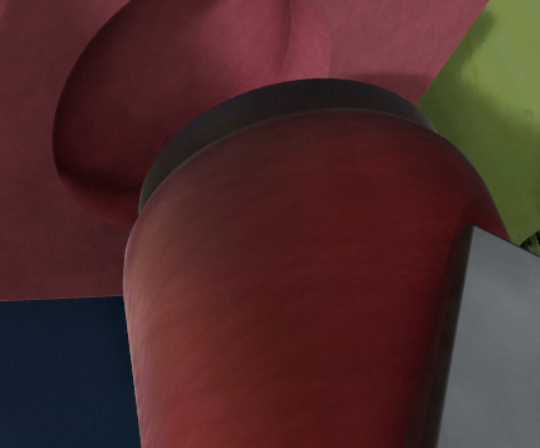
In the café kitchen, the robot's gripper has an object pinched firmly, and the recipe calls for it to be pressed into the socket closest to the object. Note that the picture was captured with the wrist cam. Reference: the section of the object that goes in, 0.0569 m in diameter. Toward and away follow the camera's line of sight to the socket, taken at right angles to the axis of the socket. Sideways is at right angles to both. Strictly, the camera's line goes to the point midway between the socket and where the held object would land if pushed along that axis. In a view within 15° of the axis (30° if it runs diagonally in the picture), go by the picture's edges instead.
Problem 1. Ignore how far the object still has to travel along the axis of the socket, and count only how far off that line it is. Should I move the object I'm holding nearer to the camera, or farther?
I should move it nearer.

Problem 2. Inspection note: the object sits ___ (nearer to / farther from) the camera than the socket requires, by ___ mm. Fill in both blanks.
Farther from, 1 mm

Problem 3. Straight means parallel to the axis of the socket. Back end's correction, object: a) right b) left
a

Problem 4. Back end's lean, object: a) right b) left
b

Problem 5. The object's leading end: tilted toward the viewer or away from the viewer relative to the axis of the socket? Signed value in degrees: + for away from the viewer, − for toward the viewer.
13

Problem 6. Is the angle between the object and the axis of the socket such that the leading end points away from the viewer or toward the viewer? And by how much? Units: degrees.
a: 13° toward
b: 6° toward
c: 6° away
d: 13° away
d
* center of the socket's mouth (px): (206, 109)
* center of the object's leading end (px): (296, 202)
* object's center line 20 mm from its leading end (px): (322, 300)
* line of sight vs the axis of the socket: 48°
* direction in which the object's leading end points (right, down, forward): [-0.21, -0.74, 0.63]
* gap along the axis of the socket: 27 mm
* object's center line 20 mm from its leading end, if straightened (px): (372, 284)
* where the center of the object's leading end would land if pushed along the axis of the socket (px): (211, 110)
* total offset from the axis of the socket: 1 mm
